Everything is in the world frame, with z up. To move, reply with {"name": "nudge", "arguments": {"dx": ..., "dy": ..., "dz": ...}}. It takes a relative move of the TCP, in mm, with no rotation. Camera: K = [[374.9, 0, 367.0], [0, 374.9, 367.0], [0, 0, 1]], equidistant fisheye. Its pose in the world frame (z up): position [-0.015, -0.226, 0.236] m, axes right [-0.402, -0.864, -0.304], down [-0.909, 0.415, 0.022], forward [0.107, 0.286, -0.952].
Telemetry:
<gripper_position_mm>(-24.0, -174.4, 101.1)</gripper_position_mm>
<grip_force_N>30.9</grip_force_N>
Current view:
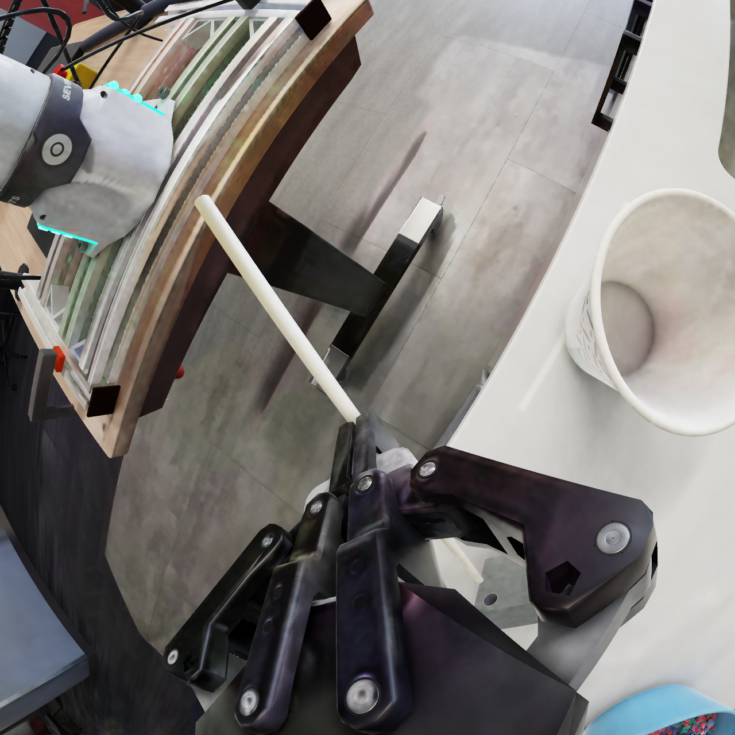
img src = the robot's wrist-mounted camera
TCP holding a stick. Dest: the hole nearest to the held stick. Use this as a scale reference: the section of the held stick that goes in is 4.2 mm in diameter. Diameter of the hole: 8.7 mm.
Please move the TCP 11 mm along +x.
{"name": "nudge", "arguments": {"dx": 11.0, "dy": 0.0, "dz": 0.0}}
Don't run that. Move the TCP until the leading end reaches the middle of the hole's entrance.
{"name": "nudge", "arguments": {"dx": -21.7, "dy": 1.8, "dz": -11.7}}
